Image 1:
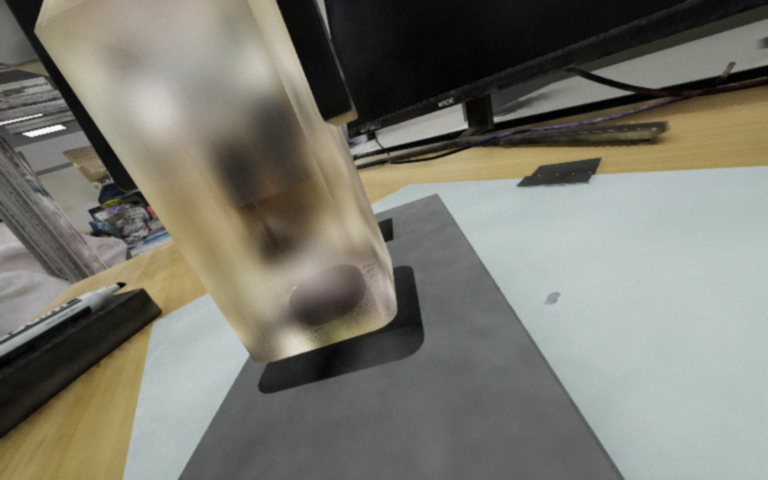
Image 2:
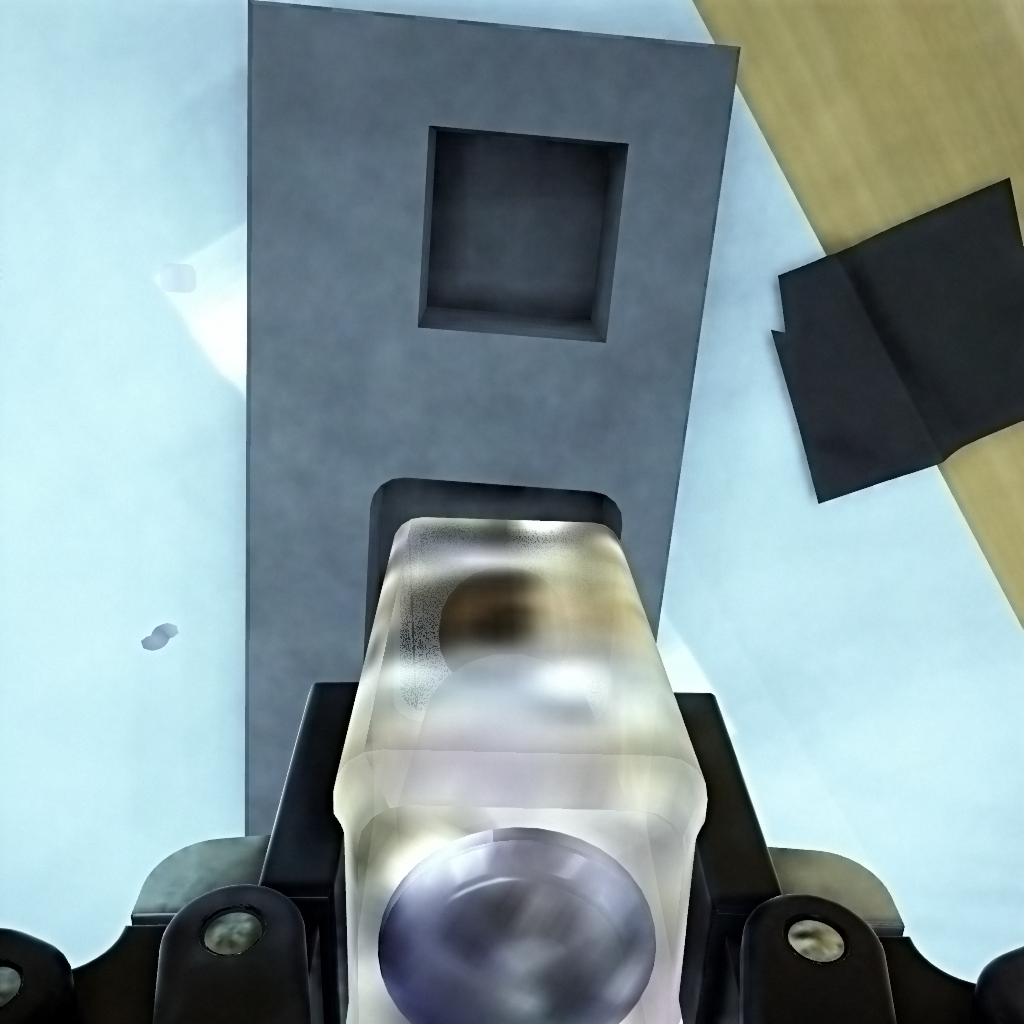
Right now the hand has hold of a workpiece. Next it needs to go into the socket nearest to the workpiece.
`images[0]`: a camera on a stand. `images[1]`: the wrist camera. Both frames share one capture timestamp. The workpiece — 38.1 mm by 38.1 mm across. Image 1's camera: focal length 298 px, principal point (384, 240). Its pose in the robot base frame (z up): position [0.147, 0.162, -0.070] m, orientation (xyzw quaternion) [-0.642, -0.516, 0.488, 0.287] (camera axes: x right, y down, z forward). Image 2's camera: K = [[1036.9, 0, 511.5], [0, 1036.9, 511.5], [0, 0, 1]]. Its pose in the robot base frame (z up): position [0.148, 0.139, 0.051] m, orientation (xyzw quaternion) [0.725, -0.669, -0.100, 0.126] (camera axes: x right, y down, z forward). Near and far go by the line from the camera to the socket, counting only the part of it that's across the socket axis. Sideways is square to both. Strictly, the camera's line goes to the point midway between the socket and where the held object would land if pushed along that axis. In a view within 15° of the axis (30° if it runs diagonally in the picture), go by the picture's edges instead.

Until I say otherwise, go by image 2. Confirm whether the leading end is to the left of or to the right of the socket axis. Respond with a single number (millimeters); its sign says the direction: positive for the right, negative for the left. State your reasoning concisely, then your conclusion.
Leading end at (503, 622), socket at (489, 601)
Gap along the axis ≈ 4.8 mm
Pushed straight in, it lands at (503, 611)
Its miss has a component of 13.4 px to the right
Scale that way ≈ 5.67 px/mm
Offset = 13.4 / 5.67 = 2.4 mm
So: 2.4
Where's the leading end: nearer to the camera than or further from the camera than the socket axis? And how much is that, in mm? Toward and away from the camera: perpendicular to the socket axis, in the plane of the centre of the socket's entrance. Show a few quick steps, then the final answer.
Image 2: leading end at (503, 622), socket at (489, 601)
Image 1: leading end at (333, 303), socket at (346, 317)
Let g be the gap along the axis, d the offset away from image 2's camera, and s the offset to the right in image 2
s ≈ 2.4 mm
In image 2 it looks 3.6 mm out along the axis: 0.4 g + 0.92 d - 0.01 s = 3.6
In image 1 it looks 5.4 mm out along the axis: 0.85 g + 0.5 d + 0.14 s = 5.4
Solving: g = 4.9 mm, d = 1.8 mm
So: Further, 1.8 mm
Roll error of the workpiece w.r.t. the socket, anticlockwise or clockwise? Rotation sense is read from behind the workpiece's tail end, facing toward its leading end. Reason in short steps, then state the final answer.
Across its leading end, its midline runs from (392, 619) to (613, 625)
Matched to the socket, that would run from (392, 615) to (613, 629)
So it's rolled about 2° anticlockwise
So: Anticlockwise
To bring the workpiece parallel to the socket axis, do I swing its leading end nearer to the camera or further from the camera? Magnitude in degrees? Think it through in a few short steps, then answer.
If it were straight, the workpiece would be seen about 25° from end-on
It's seen about 25° from end-on
Its tail end leans 25 - 25 = 0°
So: 0°
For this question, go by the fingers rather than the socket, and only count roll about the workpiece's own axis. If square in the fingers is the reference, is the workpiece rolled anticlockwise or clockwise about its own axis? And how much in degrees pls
Clockwise, 1°
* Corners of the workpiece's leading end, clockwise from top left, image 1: (290, 288), (391, 255), (400, 325), (249, 371)
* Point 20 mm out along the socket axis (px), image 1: (319, 258)
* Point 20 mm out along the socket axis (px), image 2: (490, 652)
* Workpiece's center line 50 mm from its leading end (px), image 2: (510, 788)
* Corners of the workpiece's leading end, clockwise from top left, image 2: (393, 514), (622, 521), (606, 722), (392, 717)
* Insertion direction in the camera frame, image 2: [-0.02, -0.32, 0.95]
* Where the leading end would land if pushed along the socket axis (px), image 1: (339, 316)
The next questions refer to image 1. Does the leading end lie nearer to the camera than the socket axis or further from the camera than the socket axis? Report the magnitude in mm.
Further, 2.4 mm
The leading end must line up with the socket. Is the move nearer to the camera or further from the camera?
Nearer
